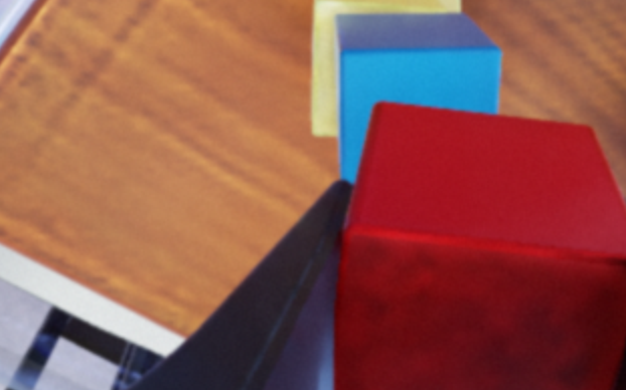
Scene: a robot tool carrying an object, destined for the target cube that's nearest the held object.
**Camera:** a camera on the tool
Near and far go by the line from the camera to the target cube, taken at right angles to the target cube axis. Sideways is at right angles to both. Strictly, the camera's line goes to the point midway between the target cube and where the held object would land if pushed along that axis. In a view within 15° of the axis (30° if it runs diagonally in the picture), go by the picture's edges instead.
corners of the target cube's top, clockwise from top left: [338, 50], [502, 46], [494, 193], [342, 203]
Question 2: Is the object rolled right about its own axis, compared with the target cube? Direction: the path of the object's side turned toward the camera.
yes
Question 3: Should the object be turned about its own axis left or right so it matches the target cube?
left
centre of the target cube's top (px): [421, 126]
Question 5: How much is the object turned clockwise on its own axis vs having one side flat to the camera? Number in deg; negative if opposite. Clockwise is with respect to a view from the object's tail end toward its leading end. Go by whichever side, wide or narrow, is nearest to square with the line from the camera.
+12
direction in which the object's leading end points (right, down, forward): [0.00, -0.42, 0.91]
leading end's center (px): [468, 204]
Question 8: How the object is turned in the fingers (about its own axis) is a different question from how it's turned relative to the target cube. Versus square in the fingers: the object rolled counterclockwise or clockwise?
clockwise
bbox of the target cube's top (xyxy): [338, 46, 502, 203]
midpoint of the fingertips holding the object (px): [464, 203]
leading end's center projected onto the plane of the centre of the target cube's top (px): [431, 123]
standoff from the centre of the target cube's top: 30.7 mm
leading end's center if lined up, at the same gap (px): [455, 207]
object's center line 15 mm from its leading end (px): [472, 273]
